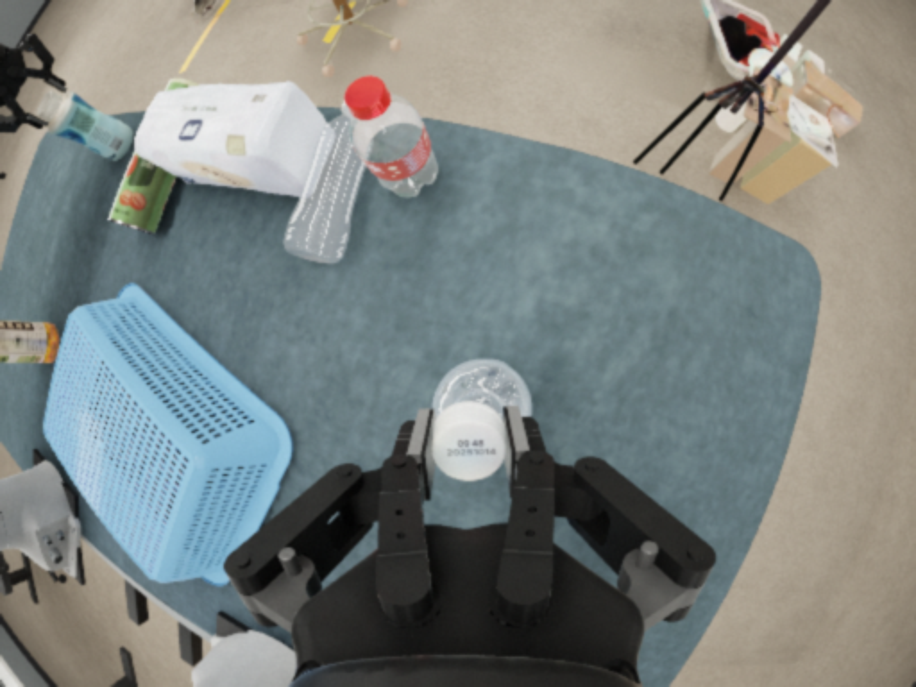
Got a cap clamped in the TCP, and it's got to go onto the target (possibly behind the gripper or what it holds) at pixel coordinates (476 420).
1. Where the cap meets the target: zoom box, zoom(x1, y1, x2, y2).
zoom(390, 350, 570, 530)
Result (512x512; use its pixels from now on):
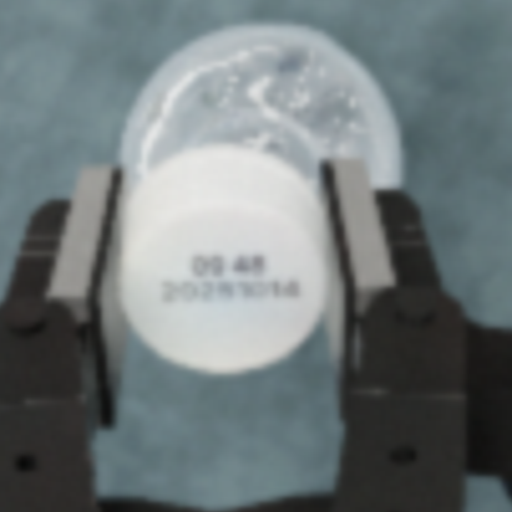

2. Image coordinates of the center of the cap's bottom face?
(224, 236)

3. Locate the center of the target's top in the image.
(244, 199)

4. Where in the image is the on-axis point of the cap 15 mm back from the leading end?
(223, 294)

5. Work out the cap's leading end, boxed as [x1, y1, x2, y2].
[121, 144, 326, 319]

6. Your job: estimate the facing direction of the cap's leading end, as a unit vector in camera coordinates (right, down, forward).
[0.03, -0.33, 0.94]

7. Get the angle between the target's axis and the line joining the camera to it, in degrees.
10°

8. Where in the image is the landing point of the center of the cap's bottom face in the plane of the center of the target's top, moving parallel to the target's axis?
(242, 201)

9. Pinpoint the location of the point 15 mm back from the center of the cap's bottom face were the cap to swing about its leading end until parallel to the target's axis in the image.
(213, 256)

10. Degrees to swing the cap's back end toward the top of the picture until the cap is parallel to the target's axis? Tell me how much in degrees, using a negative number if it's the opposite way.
21

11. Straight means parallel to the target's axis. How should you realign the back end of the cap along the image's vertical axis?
Tilt it up

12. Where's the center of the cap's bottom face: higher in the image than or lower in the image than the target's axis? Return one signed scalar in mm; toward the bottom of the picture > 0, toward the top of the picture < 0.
0.2
